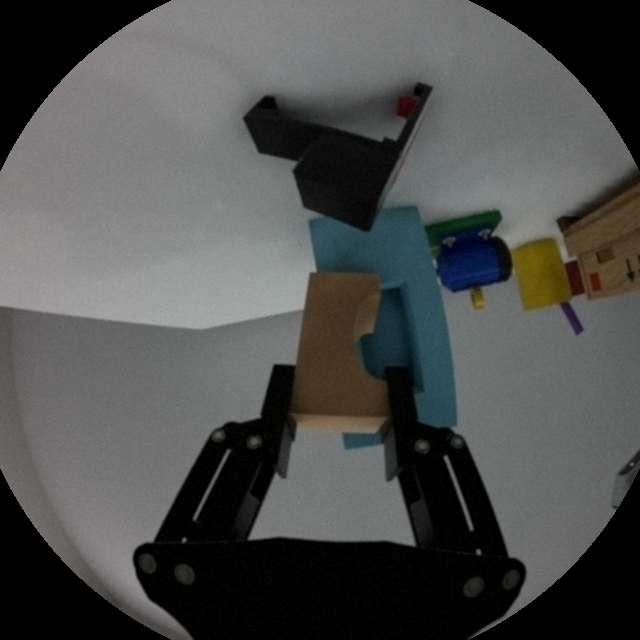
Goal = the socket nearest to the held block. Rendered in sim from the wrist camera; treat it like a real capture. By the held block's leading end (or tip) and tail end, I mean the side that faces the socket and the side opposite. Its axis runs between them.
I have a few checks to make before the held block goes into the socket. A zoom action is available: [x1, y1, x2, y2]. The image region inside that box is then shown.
[210, 230, 480, 500]
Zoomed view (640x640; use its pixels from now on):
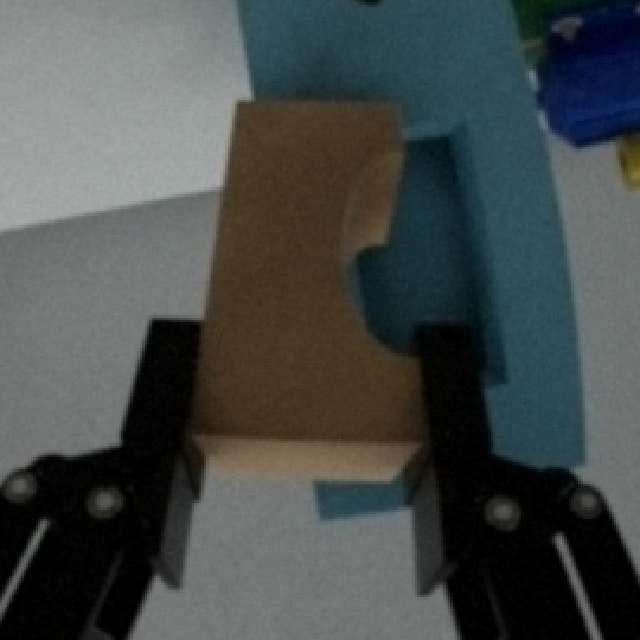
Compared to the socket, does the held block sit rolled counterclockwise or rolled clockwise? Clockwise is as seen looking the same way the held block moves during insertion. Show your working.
Across its leading end, its midline runs from [232, 319] to [388, 325]
Matched to the socket, that would run from [232, 333] to [386, 311]
So it's rolled about 11° clockwise
So: Clockwise
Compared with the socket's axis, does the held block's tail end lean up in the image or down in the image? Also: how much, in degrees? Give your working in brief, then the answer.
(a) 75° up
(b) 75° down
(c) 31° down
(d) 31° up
Leading end at [310, 323]
20 mm back along its center line: [312, 268]
If it were straight, that would be at [308, 337]
The difference has a component of 67.2 px up in the image
At about 6.45 px/mm, that's 67.2 / 6.45 = 10.4 mm
Its tail end leans asin(10.4 / 20) = 31° that way, so its leading end points down in the image
So: d
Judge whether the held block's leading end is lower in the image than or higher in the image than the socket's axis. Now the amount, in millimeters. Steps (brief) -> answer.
Leading end at [310, 323], socket at [426, 263]
Gap along the axis ≈ 15.6 mm
Pushed straight in, it lands at [311, 315]
Its miss has a component of 50.6 px down in the image
Scale that way ≈ 4.67 px/mm
Offset = 50.6 / 4.67 = 10.8 mm
So: 10.8 mm lower
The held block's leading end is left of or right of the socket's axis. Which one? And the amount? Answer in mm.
24.8 mm left
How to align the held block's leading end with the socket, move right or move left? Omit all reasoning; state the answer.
Right
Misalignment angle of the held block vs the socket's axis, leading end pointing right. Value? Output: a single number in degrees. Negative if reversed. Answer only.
-2
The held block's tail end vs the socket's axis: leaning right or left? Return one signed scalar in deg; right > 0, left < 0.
2
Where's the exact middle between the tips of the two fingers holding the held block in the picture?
[307, 366]
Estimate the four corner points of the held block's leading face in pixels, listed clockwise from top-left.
[246, 195], [382, 199], [389, 481], [215, 474]
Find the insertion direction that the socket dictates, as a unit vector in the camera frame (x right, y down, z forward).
[0.10, 0.08, 0.99]
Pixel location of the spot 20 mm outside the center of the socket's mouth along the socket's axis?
[446, 263]
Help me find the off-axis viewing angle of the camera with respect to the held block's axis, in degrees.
25
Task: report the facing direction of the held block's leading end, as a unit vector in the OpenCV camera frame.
[0.06, 0.59, 0.81]
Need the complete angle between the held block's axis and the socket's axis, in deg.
31
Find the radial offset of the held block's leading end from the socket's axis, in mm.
27.1
